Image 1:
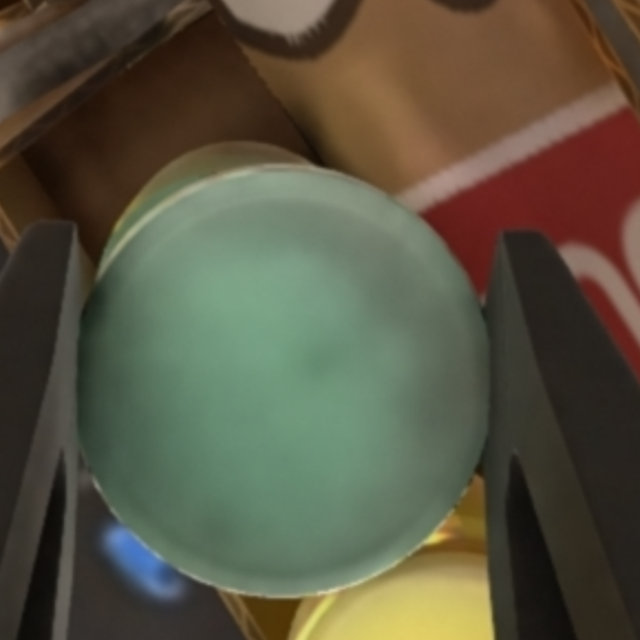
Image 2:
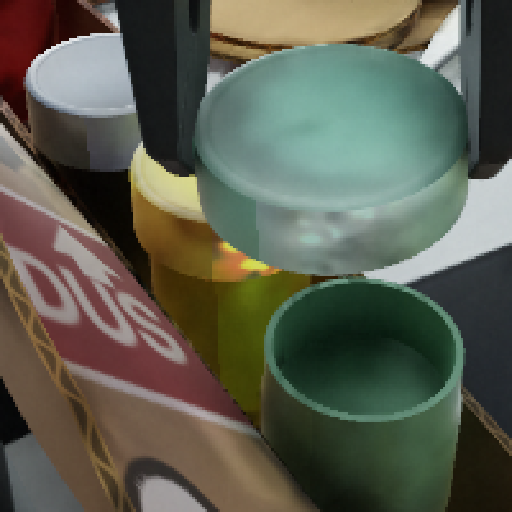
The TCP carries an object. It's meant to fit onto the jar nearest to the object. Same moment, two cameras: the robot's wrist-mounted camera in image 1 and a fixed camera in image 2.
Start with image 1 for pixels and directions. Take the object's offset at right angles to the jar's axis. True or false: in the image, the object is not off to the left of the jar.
True

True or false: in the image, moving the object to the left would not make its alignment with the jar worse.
True

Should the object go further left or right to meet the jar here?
left

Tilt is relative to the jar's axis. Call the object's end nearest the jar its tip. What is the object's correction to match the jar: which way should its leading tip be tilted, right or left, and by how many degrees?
Right, 3.3 degrees

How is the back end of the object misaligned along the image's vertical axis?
Tilted up

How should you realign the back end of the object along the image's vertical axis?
Tilt it down

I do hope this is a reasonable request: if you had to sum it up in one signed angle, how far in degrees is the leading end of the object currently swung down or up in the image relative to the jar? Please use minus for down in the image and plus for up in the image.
-3.8°

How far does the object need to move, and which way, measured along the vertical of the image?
0.7 mm toward the bottom
